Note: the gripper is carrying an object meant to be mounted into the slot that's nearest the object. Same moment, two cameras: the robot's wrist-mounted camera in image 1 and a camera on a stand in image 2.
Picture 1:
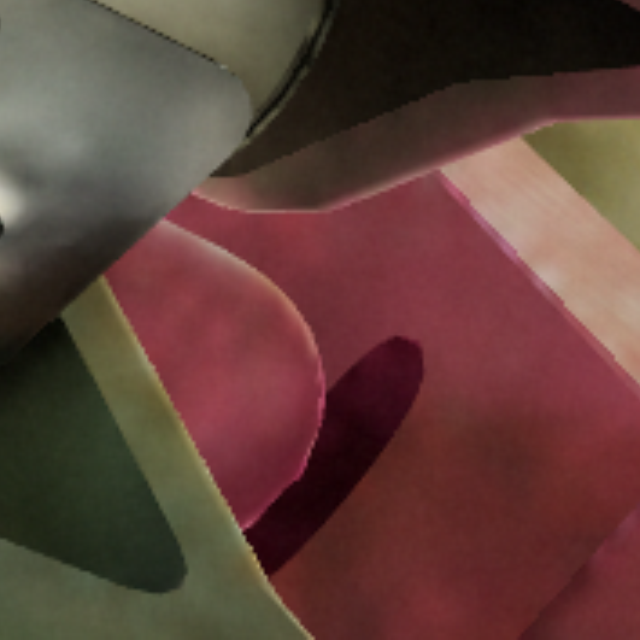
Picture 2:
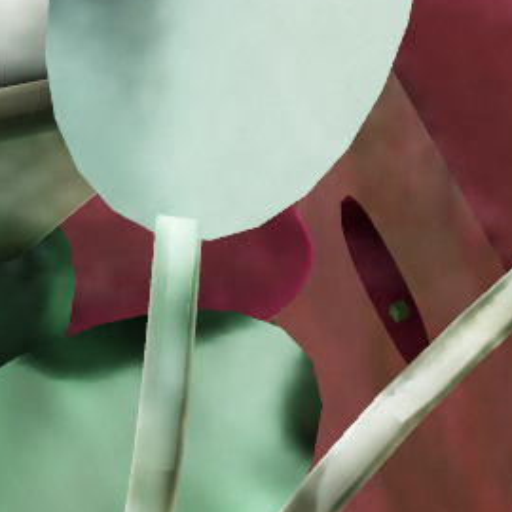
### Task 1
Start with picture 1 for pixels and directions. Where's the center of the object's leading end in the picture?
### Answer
(289, 484)

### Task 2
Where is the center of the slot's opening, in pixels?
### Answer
(319, 462)

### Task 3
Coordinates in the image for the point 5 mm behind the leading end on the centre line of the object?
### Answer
(229, 450)

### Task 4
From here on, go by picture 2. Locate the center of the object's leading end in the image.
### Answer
(306, 223)

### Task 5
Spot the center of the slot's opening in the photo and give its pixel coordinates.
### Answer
(384, 285)

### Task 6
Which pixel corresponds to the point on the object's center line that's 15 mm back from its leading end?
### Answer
(155, 261)

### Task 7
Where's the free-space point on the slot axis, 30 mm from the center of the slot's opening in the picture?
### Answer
(90, 336)

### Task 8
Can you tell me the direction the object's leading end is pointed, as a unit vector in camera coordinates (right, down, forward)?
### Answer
[0.94, -0.25, 0.22]

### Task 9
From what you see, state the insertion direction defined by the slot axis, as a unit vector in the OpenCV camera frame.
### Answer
[0.93, -0.16, 0.33]

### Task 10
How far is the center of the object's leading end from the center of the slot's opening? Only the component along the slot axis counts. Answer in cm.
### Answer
0.88 cm

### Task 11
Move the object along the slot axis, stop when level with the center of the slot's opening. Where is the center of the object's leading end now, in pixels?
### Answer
(392, 209)

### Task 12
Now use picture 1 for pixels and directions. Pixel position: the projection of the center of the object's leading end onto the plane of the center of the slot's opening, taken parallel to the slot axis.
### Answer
(385, 529)

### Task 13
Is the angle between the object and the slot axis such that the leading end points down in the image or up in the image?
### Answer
down

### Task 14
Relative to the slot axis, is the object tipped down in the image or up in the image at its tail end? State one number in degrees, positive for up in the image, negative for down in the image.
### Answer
4.1

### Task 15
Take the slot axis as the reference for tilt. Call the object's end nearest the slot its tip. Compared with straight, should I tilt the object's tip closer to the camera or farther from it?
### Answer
Farther from the camera.

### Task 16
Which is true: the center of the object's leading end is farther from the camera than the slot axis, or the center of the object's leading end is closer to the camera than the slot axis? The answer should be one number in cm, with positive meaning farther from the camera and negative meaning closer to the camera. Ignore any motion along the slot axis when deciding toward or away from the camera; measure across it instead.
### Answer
-0.85

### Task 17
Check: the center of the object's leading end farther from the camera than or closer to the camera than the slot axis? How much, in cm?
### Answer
0.85 cm closer

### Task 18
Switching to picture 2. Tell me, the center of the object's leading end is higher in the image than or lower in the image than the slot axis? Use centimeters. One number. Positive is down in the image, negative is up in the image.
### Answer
-0.71

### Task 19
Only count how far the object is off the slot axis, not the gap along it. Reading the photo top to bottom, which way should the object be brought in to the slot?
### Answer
Toward the bottom
